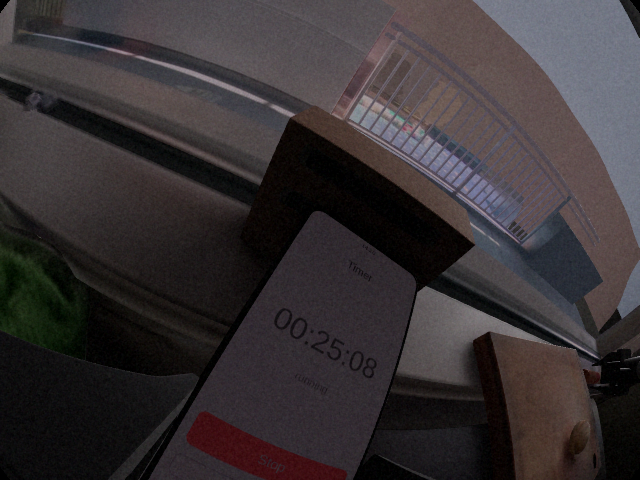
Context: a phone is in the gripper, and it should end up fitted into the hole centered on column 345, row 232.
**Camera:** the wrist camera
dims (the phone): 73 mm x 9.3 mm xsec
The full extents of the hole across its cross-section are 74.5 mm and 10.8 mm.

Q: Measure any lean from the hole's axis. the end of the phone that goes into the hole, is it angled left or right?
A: right

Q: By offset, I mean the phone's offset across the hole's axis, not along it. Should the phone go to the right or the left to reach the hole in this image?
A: The left

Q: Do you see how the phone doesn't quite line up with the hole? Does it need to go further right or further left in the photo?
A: It needs to go further left.

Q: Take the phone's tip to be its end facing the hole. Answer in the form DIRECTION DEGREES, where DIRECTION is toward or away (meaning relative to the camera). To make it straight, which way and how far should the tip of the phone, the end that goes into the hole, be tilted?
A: away 10

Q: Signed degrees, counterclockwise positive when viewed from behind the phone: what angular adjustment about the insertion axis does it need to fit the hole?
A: +3

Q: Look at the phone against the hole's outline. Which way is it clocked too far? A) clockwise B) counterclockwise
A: A
